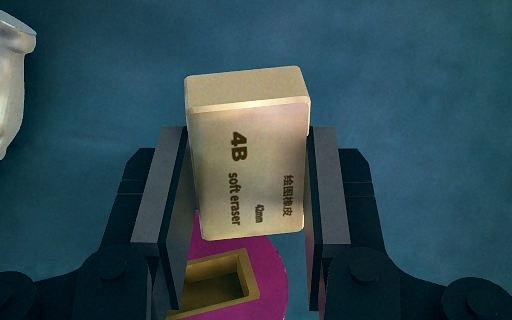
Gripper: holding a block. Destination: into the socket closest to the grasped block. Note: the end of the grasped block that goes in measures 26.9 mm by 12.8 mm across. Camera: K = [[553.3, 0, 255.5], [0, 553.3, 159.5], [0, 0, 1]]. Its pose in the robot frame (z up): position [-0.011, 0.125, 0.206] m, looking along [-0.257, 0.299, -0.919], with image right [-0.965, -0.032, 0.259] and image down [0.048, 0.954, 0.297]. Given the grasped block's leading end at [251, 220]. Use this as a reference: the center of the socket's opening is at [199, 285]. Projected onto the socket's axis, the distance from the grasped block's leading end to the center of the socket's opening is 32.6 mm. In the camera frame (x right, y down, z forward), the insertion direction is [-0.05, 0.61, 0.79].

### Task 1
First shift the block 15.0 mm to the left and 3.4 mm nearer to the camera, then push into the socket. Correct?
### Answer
Not yet. Tilt the block's tail end 4° to the right and 10° nearer to the camera, pivoting on its leading end. Turn it 9° anticlockwise, as seen from its tail end. Then make that move, and guide it straight in.
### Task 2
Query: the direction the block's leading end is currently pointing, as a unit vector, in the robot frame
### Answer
[-0.17, 0.91, -0.39]
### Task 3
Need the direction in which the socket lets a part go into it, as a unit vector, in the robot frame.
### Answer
[-0.13, 0.82, -0.56]
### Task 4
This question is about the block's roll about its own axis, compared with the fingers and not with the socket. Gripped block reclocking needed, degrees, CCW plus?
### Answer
-9°
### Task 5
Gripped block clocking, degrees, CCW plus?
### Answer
+9°
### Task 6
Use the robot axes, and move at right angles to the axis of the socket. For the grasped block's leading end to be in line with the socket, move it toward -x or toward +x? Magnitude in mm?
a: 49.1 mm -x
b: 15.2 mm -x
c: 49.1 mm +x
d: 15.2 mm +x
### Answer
d
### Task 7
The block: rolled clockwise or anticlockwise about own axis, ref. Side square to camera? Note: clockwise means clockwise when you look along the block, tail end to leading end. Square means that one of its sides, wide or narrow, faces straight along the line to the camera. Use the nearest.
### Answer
anticlockwise
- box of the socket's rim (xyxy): [148, 253, 250, 319]
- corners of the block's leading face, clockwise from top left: [200, 209], [295, 198], [304, 233], [203, 245]
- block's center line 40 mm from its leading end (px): [243, 100]
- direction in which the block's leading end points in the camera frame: [0.03, 0.74, 0.67]
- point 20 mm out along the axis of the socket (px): [196, 254]
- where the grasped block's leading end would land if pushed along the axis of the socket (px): [246, 274]
